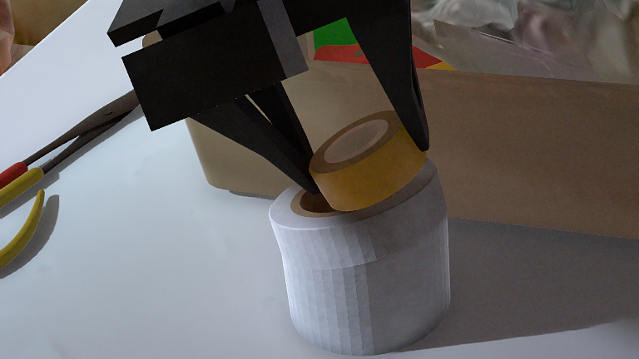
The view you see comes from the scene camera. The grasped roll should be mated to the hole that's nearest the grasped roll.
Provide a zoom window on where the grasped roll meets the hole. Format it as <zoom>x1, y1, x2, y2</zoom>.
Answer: <zoom>230, 0, 570, 340</zoom>
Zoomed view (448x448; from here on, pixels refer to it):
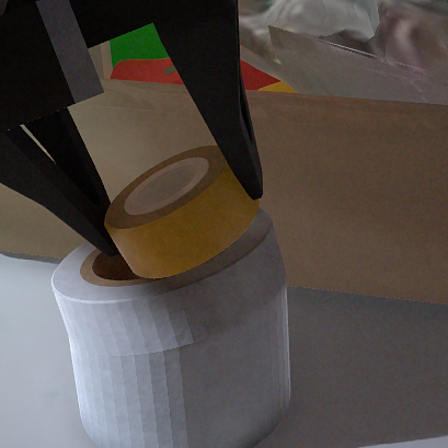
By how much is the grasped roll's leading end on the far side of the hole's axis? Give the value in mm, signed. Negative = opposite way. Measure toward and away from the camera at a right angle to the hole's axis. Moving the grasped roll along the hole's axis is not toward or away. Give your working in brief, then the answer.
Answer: Leading end at (196, 236), hole at (159, 247)
Gap along the axis ≈ 8.1 mm
Pushed straight in, it lands at (203, 260)
Its miss has a component of 24.7 px closer to the camera
Scale that way ≈ 1.17 px/mm
Offset = 24.7 / 1.17 = 21.1 mm
Answer: -21.1
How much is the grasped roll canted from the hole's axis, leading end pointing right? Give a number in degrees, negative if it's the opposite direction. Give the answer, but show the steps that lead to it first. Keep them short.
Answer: Leading end at (196, 236)
10 mm back along its center line: (180, 208)
If it were straight, that would be at (186, 205)
The difference has a component of 7.6 px left
At about 3.41 px/mm, that's 7.6 / 3.41 = 2.2 mm
Its back end leans asin(2.2 / 10) = 13° that way, so its leading end points right
Answer: +13
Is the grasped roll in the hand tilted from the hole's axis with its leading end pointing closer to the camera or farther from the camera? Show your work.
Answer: If it were straight, the grasped roll would be seen about 70° from end-on
It's seen about 67° from end-on
Its back end leans 70 - 67 = 3° closer to the camera, so its leading end points farther from the camera
Answer: farther
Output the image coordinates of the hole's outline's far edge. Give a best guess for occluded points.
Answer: (153, 225)
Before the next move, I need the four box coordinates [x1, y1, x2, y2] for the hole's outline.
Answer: [92, 217, 228, 280]
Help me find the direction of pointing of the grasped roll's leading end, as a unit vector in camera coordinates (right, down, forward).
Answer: [0.49, 0.79, 0.36]
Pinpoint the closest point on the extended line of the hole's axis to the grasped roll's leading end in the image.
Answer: (152, 224)
